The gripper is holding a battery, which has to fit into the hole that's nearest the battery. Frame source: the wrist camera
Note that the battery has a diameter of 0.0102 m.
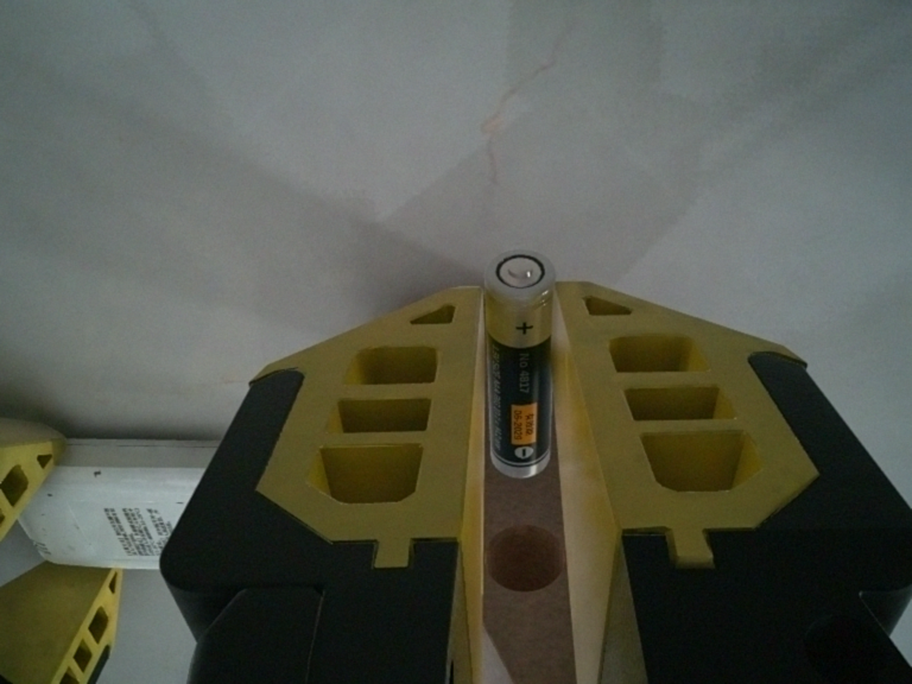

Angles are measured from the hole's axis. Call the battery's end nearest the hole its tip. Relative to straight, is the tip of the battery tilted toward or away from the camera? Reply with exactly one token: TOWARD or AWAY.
AWAY
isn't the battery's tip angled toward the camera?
no
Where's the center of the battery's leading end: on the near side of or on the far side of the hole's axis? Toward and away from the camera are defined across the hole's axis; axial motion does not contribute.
near side
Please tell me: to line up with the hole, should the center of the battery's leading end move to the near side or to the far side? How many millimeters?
far side, 3 mm
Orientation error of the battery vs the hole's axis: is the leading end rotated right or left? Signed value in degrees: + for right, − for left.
-2
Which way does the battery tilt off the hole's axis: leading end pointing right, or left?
left
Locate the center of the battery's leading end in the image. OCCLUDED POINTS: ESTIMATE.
(520, 456)
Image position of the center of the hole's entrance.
(524, 557)
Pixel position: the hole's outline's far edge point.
(522, 524)
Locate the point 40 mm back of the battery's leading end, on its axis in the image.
(520, 289)
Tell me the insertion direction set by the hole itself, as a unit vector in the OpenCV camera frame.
[0.08, 0.74, 0.67]
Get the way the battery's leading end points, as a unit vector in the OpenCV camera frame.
[0.05, 0.68, 0.73]
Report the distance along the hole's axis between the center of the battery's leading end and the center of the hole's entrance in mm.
34 mm
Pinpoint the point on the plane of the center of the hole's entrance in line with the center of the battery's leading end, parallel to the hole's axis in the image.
(525, 570)
